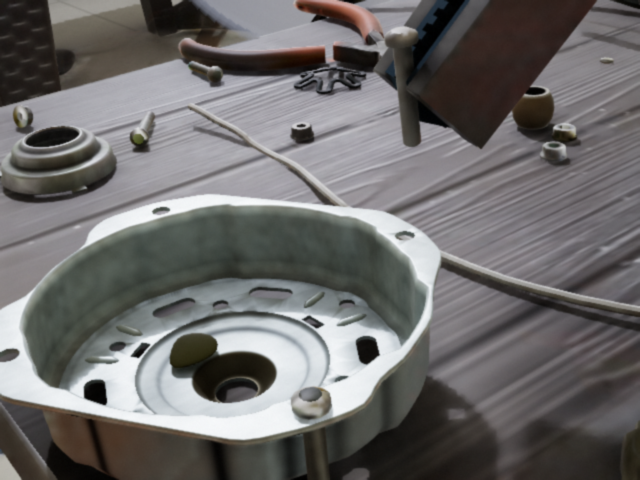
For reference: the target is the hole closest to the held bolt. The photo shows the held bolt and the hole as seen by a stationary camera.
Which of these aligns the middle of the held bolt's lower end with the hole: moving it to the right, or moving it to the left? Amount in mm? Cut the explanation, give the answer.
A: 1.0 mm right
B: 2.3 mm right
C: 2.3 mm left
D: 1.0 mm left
C

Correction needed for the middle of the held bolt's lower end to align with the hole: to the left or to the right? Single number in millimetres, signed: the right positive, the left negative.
-2.3

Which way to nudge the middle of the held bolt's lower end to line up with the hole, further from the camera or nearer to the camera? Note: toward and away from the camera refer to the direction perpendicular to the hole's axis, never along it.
Nearer

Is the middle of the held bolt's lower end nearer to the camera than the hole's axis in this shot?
No

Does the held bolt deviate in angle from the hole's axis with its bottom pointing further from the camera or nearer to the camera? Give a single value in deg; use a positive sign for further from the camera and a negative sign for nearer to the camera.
4

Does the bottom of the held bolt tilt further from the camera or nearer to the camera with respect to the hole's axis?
Further

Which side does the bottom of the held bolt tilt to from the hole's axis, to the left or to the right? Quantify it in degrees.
Right, 4°

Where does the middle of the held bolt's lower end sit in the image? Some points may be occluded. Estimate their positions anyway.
[412, 144]

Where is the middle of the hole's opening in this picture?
[404, 235]

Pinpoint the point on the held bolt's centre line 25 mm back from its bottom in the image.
[401, 41]

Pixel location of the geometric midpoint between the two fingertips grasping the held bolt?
[429, 106]

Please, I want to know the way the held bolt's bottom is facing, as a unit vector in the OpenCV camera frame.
[0.15, 0.84, 0.53]

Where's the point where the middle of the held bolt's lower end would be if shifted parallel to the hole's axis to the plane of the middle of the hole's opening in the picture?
[414, 224]

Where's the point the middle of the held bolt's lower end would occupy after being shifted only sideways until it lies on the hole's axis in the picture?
[402, 154]

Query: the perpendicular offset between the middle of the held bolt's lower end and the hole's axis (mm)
6.1 mm
